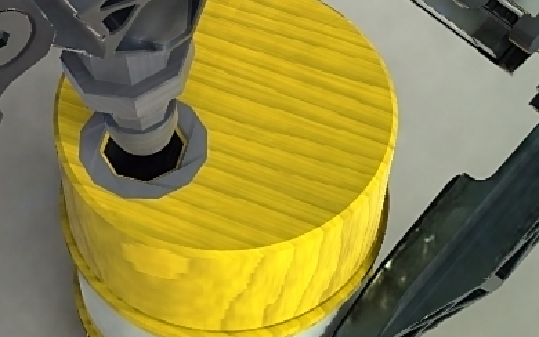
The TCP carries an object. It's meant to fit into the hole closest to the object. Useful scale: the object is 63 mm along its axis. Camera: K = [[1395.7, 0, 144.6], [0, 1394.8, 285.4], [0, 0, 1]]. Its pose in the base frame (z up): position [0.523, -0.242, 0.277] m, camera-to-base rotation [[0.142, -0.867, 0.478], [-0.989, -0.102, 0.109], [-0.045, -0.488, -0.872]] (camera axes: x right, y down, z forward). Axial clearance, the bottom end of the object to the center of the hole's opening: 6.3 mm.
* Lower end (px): [144, 131]
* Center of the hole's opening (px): [143, 144]
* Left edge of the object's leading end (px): [113, 135]
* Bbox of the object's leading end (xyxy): [113, 106, 175, 158]
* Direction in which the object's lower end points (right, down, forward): [0.11, 0.45, 0.88]
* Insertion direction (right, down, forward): [0.05, 0.49, 0.87]
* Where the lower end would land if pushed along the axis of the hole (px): [146, 153]
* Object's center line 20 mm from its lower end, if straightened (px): [138, 56]

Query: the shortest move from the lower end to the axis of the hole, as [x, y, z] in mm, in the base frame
[1.7, 0.7, 0.0]

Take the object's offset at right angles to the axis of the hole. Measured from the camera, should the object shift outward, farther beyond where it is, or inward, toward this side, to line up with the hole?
Outward

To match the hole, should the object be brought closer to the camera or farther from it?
Farther

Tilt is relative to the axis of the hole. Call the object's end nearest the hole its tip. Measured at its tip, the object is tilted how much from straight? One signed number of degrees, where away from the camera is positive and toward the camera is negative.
+2°

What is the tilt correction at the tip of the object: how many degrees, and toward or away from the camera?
2° toward the camera

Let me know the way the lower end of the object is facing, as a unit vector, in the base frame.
[0.05, -0.06, -1.00]

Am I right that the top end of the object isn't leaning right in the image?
Yes
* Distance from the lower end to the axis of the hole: 1.8 mm
